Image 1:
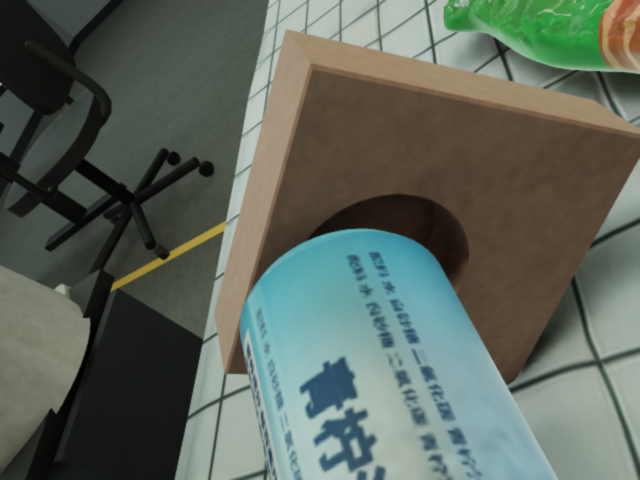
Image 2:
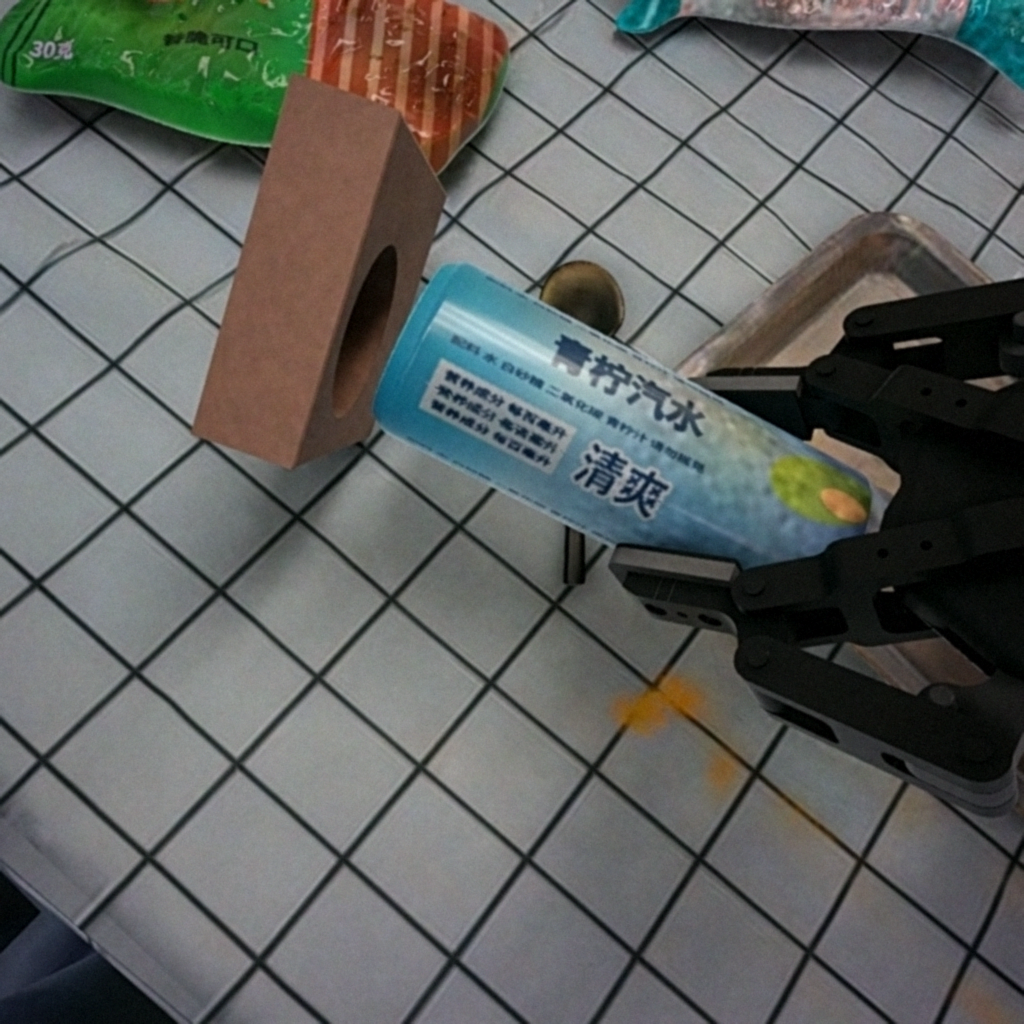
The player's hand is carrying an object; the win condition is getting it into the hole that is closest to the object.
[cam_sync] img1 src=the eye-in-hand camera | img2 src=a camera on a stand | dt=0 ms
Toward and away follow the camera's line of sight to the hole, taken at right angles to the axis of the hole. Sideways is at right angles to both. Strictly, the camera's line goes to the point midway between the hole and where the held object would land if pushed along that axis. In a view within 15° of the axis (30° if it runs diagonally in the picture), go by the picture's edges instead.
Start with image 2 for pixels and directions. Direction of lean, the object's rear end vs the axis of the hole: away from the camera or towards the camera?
Away
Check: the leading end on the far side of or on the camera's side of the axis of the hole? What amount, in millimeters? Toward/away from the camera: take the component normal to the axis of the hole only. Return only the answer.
18.6 mm to the camera's side
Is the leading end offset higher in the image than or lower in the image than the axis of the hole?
Higher
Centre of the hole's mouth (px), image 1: (380, 277)
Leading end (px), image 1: (339, 297)
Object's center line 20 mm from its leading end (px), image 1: (361, 358)
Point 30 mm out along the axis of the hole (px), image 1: (418, 346)
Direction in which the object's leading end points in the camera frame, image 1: [-0.24, -0.65, 0.72]
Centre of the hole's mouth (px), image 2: (366, 333)
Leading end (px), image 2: (408, 339)
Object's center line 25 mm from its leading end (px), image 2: (487, 380)
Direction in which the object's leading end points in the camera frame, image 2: [-0.89, -0.45, -0.09]
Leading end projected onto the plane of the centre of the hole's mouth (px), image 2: (355, 320)
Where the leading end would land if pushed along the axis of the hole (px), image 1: (324, 262)
